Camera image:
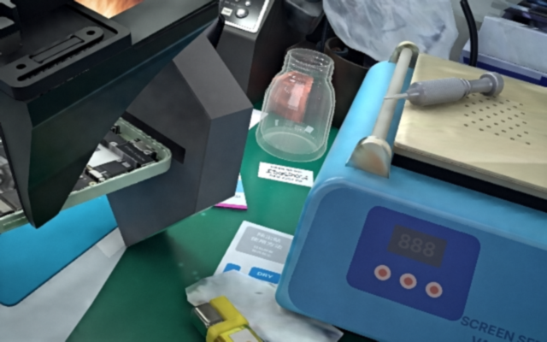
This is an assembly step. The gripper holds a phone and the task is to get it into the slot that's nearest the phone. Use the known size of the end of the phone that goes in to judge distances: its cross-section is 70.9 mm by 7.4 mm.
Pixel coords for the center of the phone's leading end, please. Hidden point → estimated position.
(136, 133)
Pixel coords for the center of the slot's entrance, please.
(139, 127)
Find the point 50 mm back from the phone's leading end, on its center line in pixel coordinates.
(59, 155)
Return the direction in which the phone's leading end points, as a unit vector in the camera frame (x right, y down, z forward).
[0.61, -0.27, 0.74]
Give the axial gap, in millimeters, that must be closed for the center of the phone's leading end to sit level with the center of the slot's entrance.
2.3 mm
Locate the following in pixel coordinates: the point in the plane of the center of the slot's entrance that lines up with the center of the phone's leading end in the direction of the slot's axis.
(139, 132)
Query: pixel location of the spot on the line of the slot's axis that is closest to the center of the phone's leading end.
(136, 128)
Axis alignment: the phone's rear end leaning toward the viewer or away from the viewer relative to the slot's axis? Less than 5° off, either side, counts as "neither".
neither
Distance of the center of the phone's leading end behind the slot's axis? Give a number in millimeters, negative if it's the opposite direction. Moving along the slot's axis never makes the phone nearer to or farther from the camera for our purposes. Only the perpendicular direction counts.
1.2
